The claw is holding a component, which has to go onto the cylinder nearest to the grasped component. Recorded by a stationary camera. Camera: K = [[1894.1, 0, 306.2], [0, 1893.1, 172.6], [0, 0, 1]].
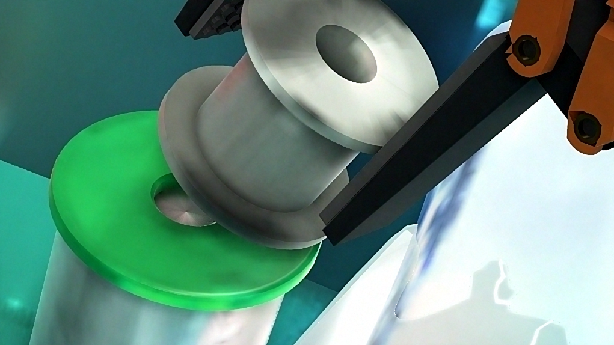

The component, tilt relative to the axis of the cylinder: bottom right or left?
Left

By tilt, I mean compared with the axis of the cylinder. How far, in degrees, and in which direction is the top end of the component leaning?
18.9° to the right

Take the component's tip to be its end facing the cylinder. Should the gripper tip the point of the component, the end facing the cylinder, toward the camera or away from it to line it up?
Toward the camera

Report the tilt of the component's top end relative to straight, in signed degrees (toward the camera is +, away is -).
+3.7°

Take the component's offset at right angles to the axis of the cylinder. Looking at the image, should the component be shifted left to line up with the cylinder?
Yes

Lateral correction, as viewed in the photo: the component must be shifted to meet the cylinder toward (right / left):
Left

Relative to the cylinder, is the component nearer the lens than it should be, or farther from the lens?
Farther

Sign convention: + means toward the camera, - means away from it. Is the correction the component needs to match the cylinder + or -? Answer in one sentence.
The correction is +.

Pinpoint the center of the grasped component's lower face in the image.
(252, 159)

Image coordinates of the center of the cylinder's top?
(189, 198)

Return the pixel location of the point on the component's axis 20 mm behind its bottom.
(298, 107)

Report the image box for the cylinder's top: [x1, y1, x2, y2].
[51, 108, 324, 298]

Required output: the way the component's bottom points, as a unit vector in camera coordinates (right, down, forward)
[-0.53, 0.57, 0.62]

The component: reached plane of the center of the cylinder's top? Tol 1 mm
No

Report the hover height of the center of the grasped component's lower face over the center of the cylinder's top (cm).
1.5
